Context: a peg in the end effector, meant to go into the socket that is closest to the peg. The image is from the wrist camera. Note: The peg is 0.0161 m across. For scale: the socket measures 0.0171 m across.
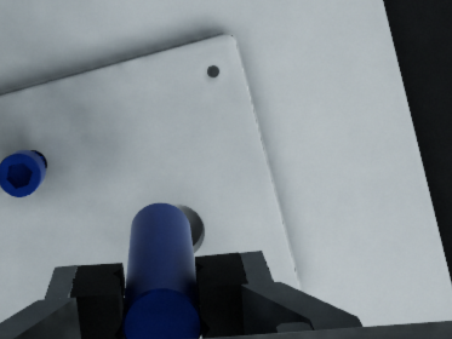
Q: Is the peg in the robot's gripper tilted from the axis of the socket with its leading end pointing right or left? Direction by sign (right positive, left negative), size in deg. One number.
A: -0.7

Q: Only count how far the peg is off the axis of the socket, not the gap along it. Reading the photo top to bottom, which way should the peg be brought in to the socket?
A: Toward the bottom

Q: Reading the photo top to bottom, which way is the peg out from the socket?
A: Toward the top

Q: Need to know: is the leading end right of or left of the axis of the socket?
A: left

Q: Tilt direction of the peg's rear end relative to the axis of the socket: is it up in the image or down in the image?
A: down

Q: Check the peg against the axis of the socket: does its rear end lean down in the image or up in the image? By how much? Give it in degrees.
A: 7.5° down
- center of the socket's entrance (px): (176, 232)
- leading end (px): (160, 230)
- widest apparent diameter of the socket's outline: 55 px
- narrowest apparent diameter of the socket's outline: 54 px
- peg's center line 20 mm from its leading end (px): (161, 262)
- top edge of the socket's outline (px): (176, 204)
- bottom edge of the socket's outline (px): (176, 259)
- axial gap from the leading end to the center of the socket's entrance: 27.3 mm
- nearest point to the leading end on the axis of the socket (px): (178, 259)
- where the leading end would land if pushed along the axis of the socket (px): (161, 206)
